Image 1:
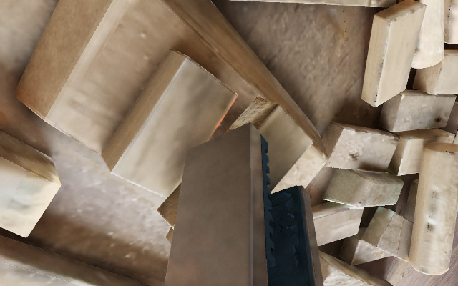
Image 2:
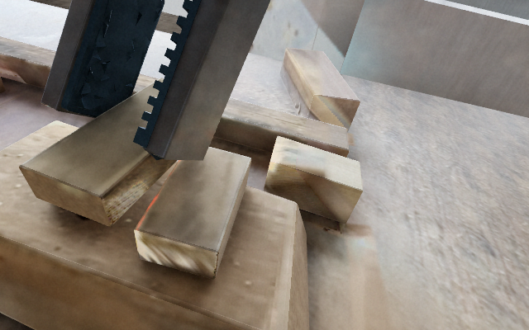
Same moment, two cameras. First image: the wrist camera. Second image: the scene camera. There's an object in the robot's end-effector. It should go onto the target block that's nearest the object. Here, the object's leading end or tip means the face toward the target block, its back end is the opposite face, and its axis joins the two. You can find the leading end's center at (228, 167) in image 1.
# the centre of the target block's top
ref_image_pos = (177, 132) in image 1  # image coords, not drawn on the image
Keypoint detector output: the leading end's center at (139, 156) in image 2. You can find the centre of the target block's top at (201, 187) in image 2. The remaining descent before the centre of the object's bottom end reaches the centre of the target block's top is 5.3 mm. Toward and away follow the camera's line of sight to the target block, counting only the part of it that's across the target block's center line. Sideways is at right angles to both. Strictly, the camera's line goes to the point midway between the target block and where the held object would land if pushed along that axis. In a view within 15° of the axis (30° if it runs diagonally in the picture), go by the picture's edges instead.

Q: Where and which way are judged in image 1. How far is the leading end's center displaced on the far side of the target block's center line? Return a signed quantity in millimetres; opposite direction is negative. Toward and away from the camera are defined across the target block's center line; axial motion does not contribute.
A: 21.2

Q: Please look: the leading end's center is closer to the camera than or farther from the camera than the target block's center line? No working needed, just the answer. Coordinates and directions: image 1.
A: Farther

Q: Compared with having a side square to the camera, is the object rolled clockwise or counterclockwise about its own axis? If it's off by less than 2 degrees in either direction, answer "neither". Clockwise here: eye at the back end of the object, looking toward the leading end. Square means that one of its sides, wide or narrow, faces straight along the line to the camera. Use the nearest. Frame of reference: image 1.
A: Clockwise

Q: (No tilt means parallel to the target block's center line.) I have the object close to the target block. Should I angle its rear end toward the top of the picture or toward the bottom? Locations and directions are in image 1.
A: Bottom

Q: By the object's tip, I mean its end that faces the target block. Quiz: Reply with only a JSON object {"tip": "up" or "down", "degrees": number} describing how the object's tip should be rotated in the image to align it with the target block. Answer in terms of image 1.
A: {"tip": "up", "degrees": 5}

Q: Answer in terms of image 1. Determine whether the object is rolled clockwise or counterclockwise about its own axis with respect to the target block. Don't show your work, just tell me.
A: Clockwise
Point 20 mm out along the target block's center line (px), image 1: (204, 156)
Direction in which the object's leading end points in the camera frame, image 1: [-0.52, -0.29, 0.80]
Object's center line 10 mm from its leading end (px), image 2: (135, 132)
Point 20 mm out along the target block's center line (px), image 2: (204, 137)
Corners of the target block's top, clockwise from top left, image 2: (189, 140), (253, 156), (218, 253), (130, 230)
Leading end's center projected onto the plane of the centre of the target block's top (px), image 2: (140, 169)
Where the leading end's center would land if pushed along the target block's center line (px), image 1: (221, 161)

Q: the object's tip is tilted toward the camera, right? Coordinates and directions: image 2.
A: no
